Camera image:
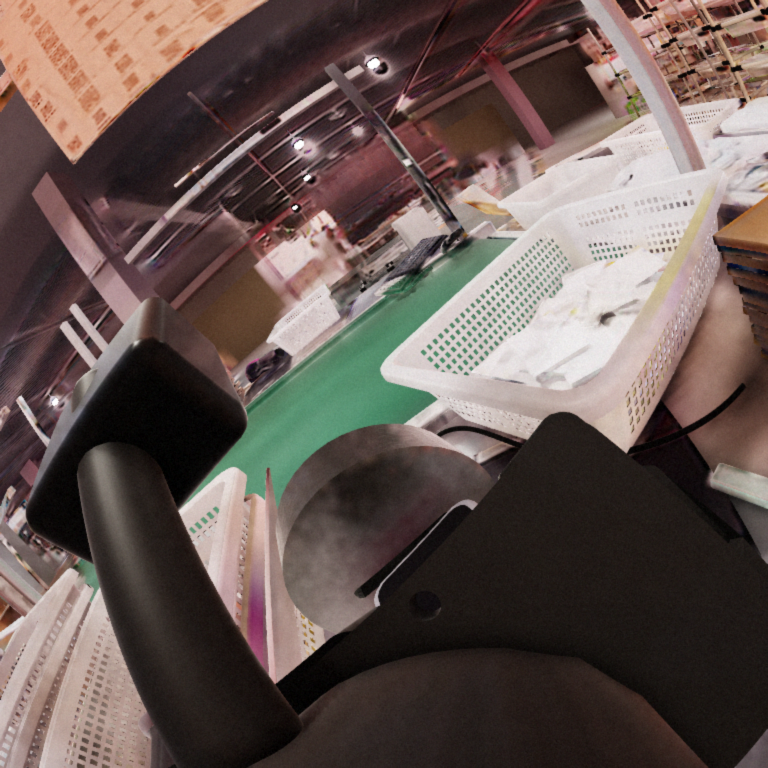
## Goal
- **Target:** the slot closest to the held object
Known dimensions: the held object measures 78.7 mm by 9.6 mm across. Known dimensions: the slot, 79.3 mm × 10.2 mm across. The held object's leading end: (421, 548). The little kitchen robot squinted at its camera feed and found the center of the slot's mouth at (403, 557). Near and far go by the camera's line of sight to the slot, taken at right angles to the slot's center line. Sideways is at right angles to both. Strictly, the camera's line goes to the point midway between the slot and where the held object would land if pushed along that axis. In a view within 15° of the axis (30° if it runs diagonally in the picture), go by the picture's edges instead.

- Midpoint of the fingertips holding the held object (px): (478, 634)
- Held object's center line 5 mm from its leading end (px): (423, 552)
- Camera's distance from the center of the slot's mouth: 24.6 cm
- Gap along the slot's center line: 18.0 mm
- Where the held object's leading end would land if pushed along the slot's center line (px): (408, 532)

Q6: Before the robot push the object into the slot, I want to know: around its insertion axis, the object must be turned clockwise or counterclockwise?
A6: Clockwise

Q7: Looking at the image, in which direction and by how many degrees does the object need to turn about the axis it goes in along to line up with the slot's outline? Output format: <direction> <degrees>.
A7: clockwise 6

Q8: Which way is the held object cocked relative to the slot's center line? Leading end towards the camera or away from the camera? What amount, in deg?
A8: 12° away

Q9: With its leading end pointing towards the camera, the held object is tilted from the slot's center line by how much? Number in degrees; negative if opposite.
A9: -12

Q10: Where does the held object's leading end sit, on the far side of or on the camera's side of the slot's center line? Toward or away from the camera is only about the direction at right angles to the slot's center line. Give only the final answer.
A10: Camera's side

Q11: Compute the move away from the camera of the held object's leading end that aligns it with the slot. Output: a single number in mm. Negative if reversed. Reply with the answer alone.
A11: +15.0

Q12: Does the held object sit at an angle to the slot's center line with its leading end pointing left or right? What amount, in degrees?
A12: 2° right

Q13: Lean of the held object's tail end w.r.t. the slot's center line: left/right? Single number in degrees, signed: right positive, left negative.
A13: -2
